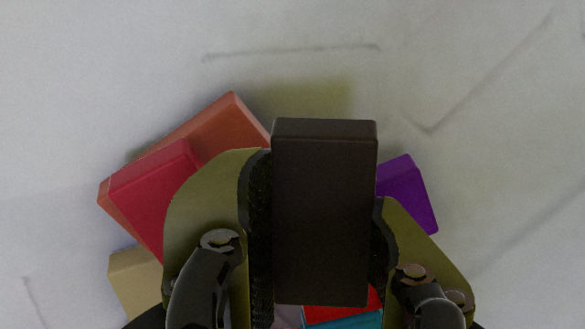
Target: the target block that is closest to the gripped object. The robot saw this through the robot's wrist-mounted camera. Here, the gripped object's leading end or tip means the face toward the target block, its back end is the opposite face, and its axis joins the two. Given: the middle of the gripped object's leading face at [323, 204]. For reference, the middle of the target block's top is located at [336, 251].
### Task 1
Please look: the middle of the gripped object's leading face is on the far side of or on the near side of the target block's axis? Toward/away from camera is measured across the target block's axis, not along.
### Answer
Near side
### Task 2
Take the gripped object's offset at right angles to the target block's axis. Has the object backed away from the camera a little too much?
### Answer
No
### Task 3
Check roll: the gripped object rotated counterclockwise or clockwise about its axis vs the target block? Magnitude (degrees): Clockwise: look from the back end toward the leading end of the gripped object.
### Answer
Clockwise, 9 deg
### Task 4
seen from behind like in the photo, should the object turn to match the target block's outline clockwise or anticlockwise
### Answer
anticlockwise
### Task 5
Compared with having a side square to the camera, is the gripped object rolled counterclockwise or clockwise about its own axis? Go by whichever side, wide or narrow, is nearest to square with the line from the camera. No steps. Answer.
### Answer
Counterclockwise
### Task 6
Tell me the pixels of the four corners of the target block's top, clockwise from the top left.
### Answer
[277, 185], [370, 165], [388, 309], [306, 327]
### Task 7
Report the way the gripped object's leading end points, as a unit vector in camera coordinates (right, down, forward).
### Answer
[0.07, -0.50, 0.86]
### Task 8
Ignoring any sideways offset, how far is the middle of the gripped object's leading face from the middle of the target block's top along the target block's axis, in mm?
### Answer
7.6 mm
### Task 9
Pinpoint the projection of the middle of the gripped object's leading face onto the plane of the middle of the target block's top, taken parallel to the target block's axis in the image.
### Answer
[318, 192]
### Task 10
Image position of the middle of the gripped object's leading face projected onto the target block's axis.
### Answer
[341, 265]
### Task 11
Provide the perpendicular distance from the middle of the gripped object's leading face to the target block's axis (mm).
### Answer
24.7 mm
